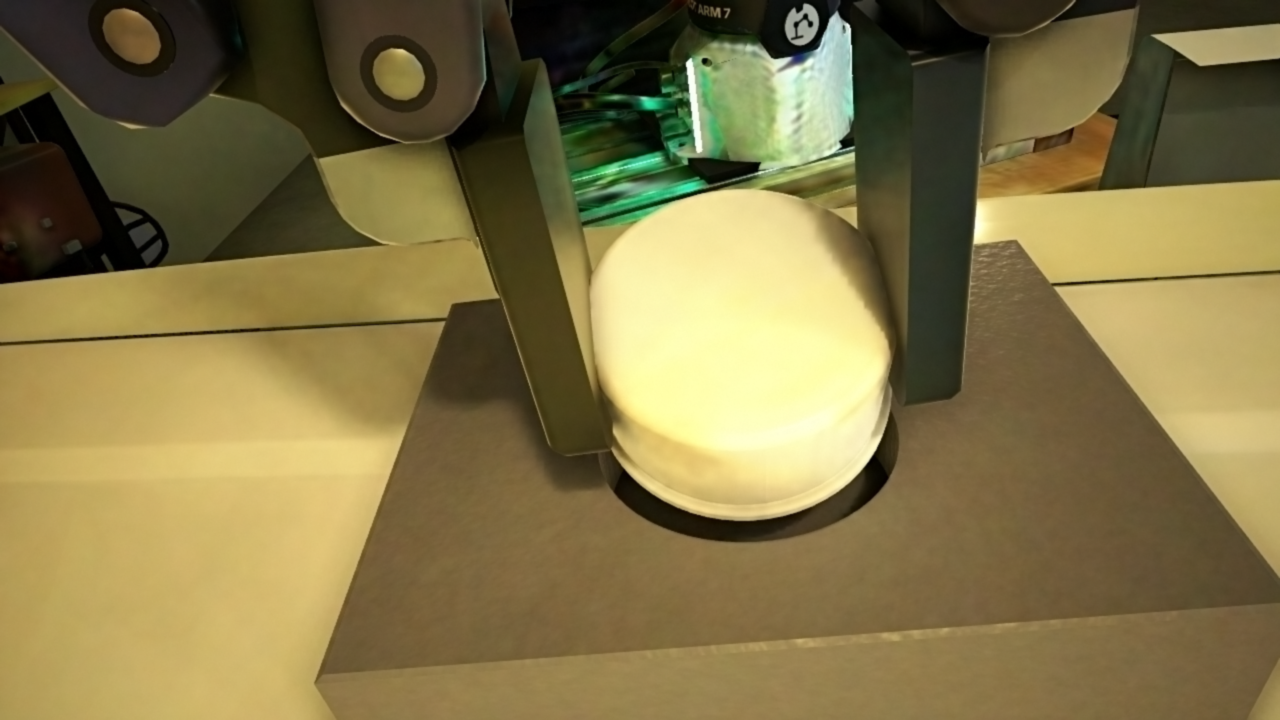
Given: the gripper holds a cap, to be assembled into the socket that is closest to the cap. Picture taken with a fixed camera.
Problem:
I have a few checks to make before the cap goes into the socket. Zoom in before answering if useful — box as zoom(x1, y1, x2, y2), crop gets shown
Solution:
zoom(460, 60, 1080, 680)
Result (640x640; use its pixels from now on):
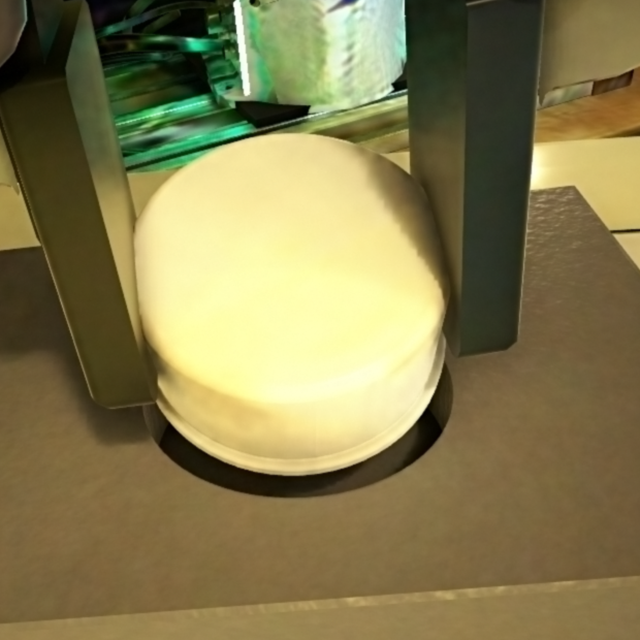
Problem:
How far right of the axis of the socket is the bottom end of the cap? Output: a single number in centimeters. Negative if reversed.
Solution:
0.00
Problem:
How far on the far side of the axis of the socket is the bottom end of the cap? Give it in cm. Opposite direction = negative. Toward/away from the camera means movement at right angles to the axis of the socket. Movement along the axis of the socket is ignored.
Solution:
-0.04
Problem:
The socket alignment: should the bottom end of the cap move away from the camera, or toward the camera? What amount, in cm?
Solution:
0.04 cm away
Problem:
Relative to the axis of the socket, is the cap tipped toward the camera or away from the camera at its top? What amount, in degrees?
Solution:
26° toward
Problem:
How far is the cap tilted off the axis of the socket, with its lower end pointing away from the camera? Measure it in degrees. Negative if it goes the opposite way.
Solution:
26
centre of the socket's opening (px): [293, 384]
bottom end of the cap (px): [288, 337]
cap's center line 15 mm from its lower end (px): [283, 277]
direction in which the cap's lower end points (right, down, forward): [0.14, 0.47, 0.87]
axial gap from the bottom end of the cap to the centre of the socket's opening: 0.83 cm
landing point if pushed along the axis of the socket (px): [293, 386]
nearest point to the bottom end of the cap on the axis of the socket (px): [289, 335]
